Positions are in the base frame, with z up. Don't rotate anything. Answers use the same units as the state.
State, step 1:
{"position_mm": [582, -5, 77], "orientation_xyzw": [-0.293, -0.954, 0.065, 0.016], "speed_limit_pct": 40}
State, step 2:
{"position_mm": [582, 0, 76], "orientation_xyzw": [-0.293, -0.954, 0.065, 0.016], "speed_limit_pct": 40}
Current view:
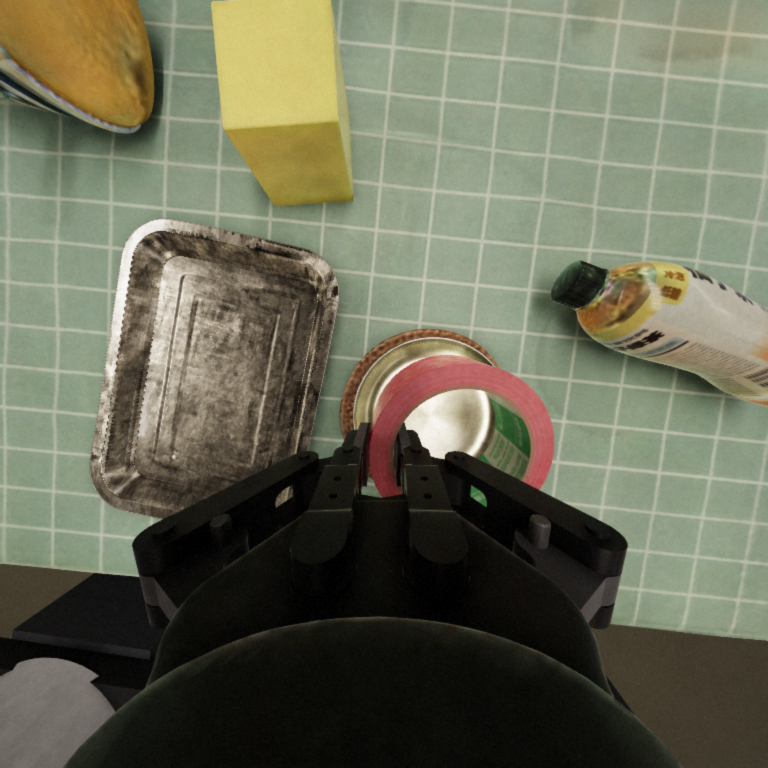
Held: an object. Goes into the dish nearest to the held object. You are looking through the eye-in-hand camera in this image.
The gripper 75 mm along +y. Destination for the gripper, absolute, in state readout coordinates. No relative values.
[582, 75, 76]

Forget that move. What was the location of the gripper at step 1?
[582, -5, 77]

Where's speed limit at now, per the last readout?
40%

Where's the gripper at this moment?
[582, 0, 76]
